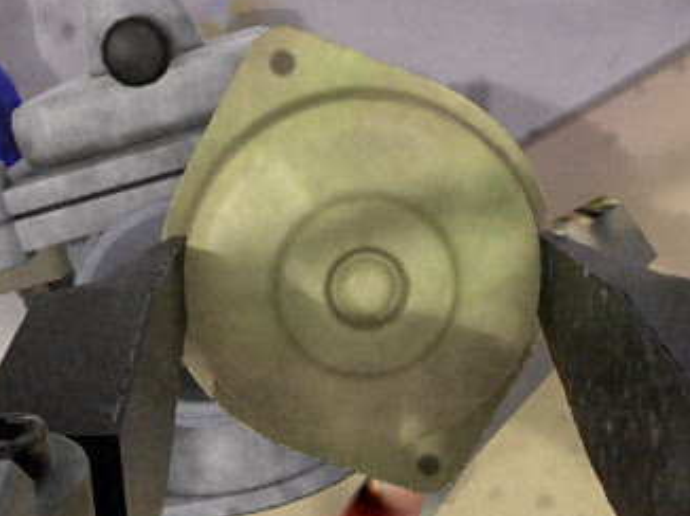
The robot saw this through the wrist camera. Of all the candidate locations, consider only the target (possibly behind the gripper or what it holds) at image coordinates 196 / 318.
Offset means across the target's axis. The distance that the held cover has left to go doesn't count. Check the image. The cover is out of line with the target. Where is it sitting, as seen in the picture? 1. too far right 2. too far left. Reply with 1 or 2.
1
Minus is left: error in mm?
22 mm
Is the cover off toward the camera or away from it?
toward
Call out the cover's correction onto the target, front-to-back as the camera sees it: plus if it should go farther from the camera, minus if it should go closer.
+7 mm
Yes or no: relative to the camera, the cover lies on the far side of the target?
No
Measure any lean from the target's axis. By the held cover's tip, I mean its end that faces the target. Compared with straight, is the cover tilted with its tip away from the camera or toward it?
It's tilted with its tip away from the camera.
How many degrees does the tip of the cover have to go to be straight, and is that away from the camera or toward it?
6°, toward the camera
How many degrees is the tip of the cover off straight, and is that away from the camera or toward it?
6°, away from the camera
